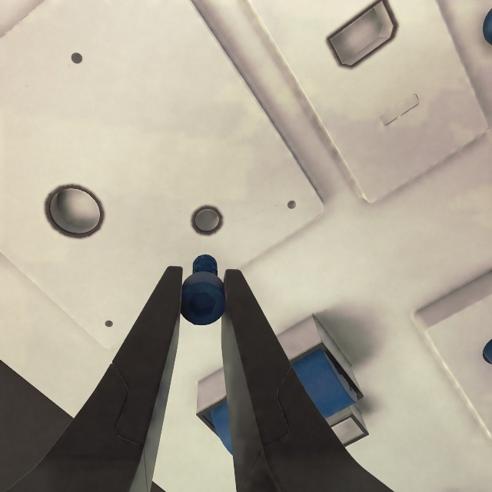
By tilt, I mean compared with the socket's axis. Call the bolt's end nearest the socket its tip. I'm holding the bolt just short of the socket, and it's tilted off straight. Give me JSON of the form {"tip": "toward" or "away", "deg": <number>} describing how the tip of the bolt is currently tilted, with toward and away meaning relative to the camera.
{"tip": "away", "deg": 7}

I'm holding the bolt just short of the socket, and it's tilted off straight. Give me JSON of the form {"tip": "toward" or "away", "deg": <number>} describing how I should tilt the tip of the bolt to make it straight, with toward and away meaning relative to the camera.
{"tip": "toward", "deg": 7}

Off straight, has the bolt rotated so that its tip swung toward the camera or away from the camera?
Away from the camera

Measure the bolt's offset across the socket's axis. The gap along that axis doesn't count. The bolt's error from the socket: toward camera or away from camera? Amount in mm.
Away from camera, 2.9 mm.
